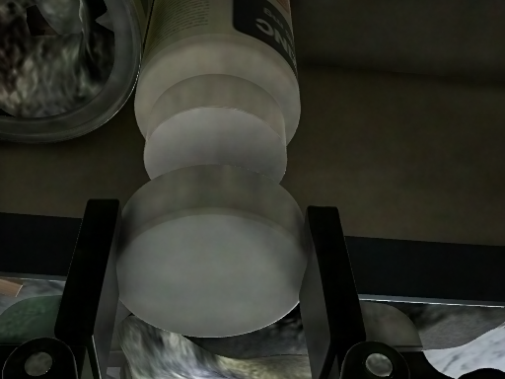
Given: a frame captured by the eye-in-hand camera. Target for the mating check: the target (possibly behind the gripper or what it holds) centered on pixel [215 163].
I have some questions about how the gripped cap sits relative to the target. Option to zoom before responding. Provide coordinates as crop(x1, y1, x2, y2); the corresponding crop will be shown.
crop(120, 80, 390, 350)
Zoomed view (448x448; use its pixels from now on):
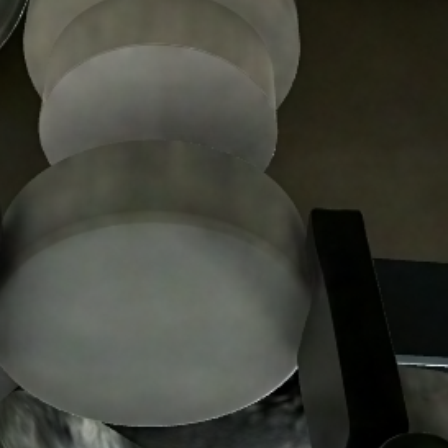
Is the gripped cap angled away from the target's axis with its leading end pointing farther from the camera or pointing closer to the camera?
Farther
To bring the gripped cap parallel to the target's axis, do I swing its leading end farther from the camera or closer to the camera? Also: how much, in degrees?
Closer, 5°
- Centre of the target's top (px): [158, 137]
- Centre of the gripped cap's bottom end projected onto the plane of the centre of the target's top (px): [158, 138]
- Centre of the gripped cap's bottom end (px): [153, 256]
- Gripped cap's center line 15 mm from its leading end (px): [152, 332]
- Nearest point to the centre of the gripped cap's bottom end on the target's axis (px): [153, 255]
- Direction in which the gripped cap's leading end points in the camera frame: [-0.04, -0.67, 0.74]
